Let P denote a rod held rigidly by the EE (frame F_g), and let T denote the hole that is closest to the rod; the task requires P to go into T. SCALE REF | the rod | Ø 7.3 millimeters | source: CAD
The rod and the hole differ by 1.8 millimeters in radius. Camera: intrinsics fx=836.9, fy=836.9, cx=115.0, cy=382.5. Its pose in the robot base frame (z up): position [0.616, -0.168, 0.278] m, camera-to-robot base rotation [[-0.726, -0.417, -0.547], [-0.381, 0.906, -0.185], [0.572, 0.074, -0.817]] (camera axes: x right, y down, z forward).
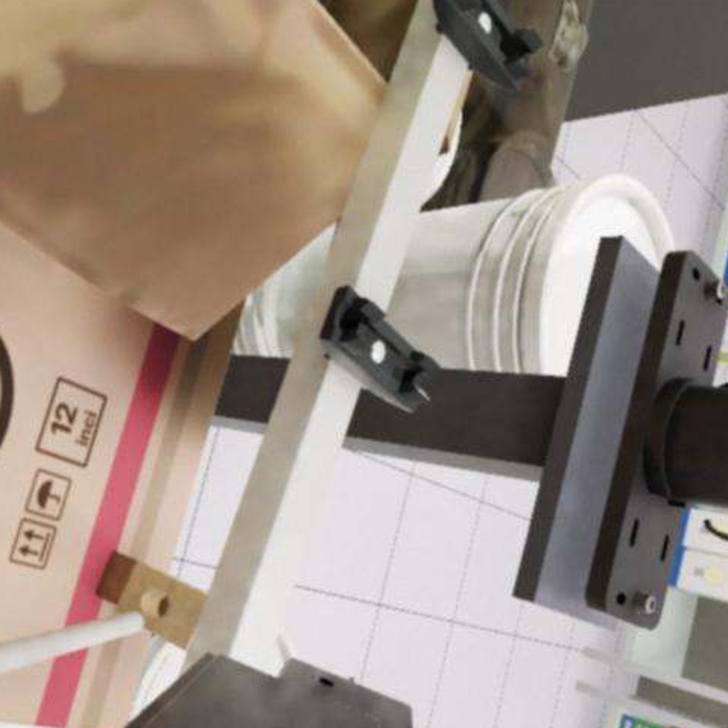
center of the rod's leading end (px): (133, 621)
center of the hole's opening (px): (154, 603)
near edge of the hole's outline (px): (167, 607)
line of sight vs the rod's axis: 23.9°
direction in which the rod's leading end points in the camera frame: [0.41, 0.15, 0.90]
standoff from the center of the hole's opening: 5.9 mm
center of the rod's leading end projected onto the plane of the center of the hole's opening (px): (141, 623)
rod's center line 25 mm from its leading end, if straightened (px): (100, 612)
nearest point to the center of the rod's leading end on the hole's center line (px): (147, 601)
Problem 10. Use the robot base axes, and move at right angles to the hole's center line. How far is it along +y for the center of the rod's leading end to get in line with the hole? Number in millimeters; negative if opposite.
-8.3
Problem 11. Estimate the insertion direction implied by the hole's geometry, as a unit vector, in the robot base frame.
[-0.92, 0.00, -0.39]
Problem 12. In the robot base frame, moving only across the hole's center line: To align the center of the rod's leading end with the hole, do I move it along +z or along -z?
+z
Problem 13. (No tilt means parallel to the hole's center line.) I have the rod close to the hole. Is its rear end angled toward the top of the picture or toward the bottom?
Bottom
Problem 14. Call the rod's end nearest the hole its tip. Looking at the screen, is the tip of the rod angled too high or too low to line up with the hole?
Too high
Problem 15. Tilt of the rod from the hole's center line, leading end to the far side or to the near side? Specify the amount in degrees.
far side, 5.8°
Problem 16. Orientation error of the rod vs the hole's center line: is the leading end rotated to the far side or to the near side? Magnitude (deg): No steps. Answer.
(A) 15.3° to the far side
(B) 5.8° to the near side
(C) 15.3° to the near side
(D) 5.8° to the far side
D
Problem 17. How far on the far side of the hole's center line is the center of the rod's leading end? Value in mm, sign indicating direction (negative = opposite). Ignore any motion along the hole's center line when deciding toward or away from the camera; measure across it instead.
2.9
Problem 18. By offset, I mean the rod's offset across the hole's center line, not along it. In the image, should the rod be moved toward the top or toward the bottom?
Top
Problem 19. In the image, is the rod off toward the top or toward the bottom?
Bottom
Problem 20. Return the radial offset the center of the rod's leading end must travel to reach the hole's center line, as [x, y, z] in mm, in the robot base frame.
[-0.8, -8.3, 1.9]
